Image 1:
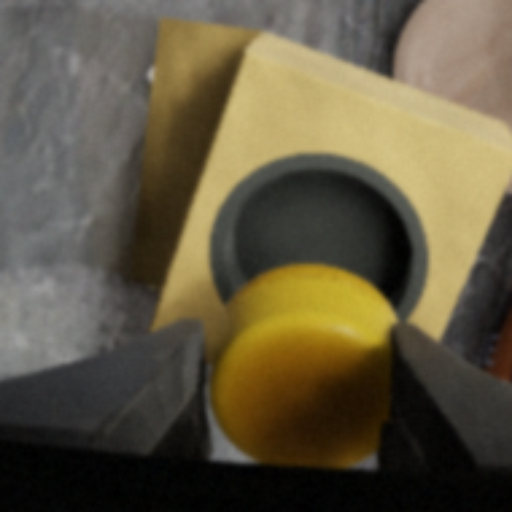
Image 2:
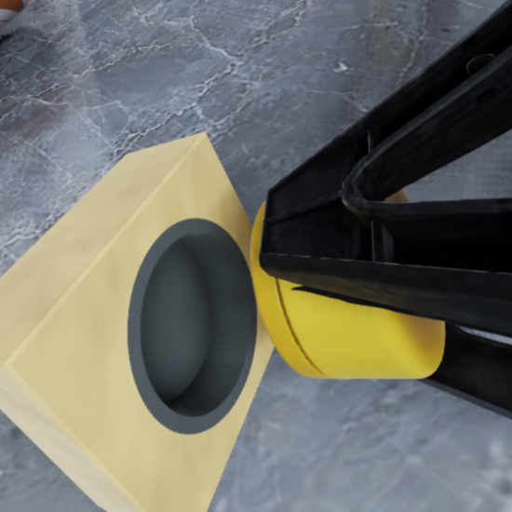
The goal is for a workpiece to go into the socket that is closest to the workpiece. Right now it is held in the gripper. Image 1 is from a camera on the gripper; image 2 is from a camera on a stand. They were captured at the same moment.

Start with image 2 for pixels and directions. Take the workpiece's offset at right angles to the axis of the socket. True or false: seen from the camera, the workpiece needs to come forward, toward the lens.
True
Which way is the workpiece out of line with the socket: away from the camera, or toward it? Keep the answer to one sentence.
It is out of line away from the camera.
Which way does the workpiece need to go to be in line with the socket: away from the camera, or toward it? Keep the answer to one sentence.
It needs to go toward the camera.
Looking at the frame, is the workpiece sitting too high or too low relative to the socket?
Too high
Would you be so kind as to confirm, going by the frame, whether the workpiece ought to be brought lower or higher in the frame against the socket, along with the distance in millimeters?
Lower, 7.9 mm
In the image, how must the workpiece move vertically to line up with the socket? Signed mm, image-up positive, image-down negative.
-7.9 mm
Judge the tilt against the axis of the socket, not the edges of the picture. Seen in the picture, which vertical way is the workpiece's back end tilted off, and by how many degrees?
Up, 8°
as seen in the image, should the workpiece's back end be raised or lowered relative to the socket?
it should be lowered.
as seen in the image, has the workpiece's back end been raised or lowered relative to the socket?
it's been raised.
